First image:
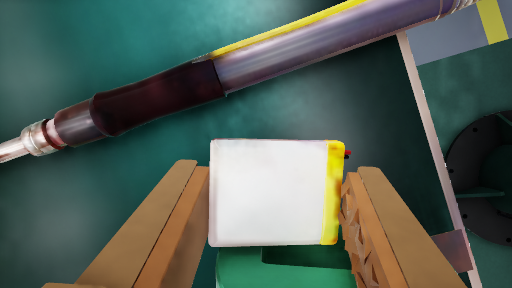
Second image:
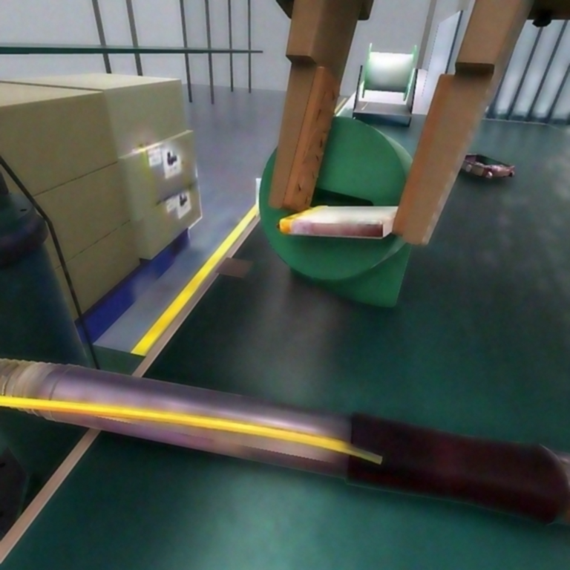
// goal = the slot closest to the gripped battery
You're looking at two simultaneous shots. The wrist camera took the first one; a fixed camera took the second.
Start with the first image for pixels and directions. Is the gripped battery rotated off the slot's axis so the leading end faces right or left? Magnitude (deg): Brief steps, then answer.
Leading end at x=273, y=244
20 mm back along its center line: x=276, y=149
If it were straight, that would be at x=276, y=153
The difference has a component of 2.0 px left
At about 4.99 px/mm, that's 2.0 / 4.99 = 0.4 mm
Its tail end leans asin(0.4 / 20) = 1° that way, so its leading end points right
Final answer: Right, 1°

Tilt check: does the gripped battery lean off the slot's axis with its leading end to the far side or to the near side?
Near side

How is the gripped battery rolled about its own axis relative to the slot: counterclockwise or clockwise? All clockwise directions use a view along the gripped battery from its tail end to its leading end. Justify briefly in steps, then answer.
Across its leading end, its midline runs from x=208, y=245 to x=335, y=242
Matched to the slot, that would run from x=209, y=240 to x=339, y=248
So it's rolled about 13° counterclockwise
Final answer: Counterclockwise

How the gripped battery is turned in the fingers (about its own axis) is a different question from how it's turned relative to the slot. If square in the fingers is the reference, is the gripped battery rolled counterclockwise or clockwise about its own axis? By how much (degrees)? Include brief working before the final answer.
Across its leading end, its midline runs from x=208, y=245 to x=335, y=242
Square in the fingers, that would run from x=209, y=240 to x=339, y=247
So it's rolled about 13° counterclockwise
Final answer: Counterclockwise, 13°
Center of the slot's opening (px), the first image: x=332, y=257
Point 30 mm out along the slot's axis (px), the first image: x=345, y=116
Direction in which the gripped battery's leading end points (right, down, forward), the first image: [-0.03, 1.00, 0.06]
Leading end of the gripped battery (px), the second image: x=360, y=212
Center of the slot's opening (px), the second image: x=324, y=202
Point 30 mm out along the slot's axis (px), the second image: x=273, y=204
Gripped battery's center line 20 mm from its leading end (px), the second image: x=330, y=232
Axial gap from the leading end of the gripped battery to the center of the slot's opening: 2.4 mm
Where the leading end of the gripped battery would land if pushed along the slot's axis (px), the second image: x=362, y=211
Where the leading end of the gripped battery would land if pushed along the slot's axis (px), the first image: x=273, y=253

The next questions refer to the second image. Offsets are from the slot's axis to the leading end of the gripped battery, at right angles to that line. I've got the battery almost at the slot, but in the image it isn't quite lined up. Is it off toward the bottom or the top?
bottom

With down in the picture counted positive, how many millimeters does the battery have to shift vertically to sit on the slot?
-3.4 mm
